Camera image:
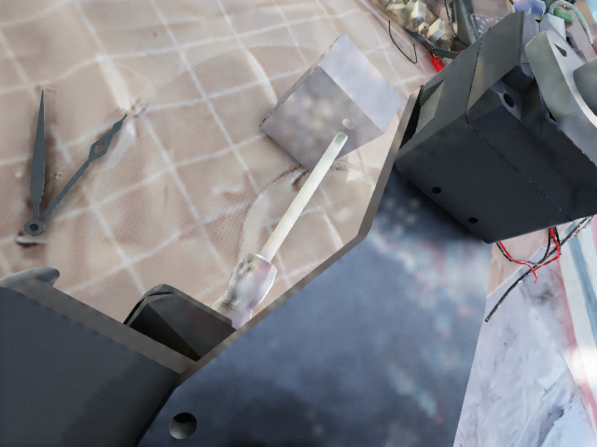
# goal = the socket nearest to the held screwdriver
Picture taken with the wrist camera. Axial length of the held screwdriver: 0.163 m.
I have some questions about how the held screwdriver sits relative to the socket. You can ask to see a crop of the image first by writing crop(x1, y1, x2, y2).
crop(300, 80, 400, 180)
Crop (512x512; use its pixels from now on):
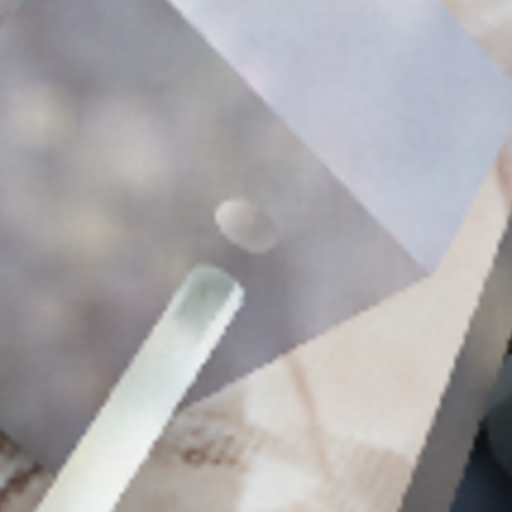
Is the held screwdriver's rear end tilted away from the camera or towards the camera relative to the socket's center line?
Away
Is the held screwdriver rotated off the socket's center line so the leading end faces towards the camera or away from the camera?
Towards
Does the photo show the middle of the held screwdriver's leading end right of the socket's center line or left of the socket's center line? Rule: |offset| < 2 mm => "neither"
neither
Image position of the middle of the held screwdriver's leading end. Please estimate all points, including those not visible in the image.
[216, 286]
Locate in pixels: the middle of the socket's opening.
[247, 225]
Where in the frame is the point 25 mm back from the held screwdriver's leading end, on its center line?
[110, 466]
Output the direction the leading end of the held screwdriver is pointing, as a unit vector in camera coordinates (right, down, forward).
[0.47, -0.82, 0.33]
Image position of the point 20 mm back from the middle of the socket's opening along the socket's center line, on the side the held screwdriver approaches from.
[170, 352]
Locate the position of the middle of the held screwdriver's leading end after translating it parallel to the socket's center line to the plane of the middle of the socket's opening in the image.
[252, 226]
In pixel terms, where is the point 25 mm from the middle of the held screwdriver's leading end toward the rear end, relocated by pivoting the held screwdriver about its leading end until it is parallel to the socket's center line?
[114, 453]
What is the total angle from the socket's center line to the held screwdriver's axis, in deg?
6°
